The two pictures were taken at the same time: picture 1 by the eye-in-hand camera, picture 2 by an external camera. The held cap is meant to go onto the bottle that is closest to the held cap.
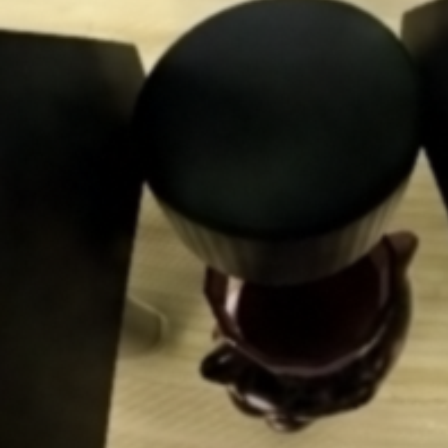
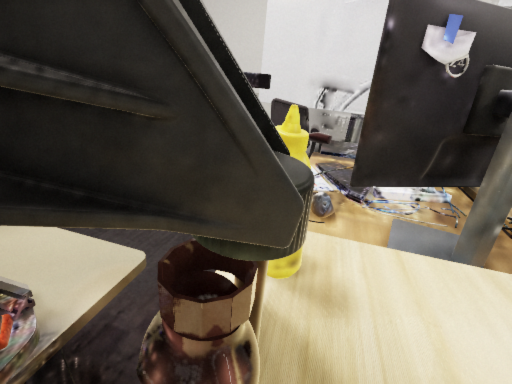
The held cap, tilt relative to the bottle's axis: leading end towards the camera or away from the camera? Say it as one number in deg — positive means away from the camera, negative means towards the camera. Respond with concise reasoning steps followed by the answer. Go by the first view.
Leading end at (283, 163)
20 mm back along its center line: (273, 92)
If it were straight, that would be at (272, 90)
The difference has a component of 2.4 px towards the camera
At about 6.73 px/mm, that's 2.4 / 6.73 = 0.4 mm
Its tail end leans asin(0.4 / 20) = 1° that way, so its leading end points away from the camera
Answer: 1
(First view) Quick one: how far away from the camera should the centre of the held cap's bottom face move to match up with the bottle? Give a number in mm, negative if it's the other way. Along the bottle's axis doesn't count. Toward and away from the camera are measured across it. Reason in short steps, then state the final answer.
The first view: leading end at (283, 163), bottle at (299, 272)
The second view: leading end at (249, 222), bottle at (209, 263)
Let g be the gap along the axis, d the offset away from the first view's camera, and s the offset to the right in the first view
s ≈ -0.2 mm
In the first view it looks 16.9 mm out along the axis: 0.26 g + 0.96 d = 16.9
In the second view it looks 12.3 mm out along the axis: 0.77 g - 0.11 d - 0.62 s = 12.3
Solving: g = 17.6 mm, d = 12.8 mm
Answer: -12.8
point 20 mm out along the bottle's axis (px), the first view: (294, 235)
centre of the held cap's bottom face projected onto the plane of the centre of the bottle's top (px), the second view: (245, 266)
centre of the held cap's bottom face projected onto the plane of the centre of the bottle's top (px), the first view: (289, 206)
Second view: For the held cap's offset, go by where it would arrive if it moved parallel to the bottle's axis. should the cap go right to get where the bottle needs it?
no
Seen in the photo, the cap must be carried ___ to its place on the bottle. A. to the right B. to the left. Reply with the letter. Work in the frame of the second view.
B
